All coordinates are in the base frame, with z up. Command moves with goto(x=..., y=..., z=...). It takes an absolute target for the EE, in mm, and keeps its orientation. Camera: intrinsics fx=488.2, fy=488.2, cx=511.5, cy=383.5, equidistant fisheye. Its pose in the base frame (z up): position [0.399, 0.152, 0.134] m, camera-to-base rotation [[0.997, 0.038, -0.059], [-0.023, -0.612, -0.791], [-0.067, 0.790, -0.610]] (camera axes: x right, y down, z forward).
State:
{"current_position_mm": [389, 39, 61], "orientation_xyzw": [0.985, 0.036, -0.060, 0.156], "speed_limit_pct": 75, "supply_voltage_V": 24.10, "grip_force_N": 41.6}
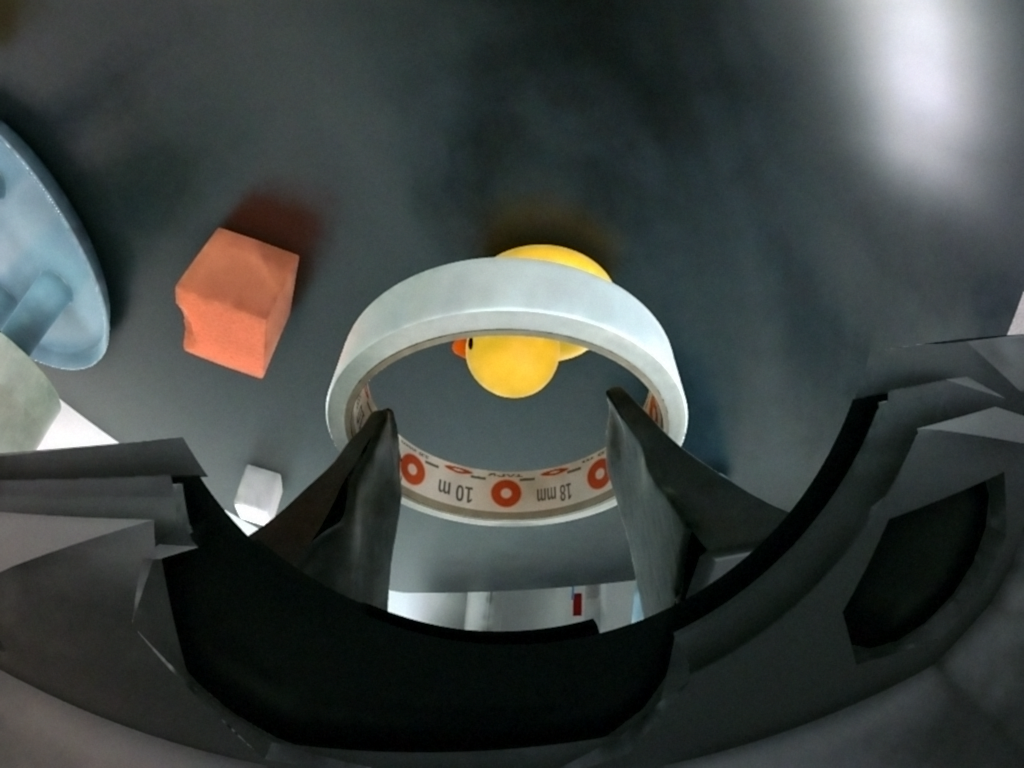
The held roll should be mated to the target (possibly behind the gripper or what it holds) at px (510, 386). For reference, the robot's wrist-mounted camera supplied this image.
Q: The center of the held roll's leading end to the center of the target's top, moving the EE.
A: goto(x=389, y=33, z=53)
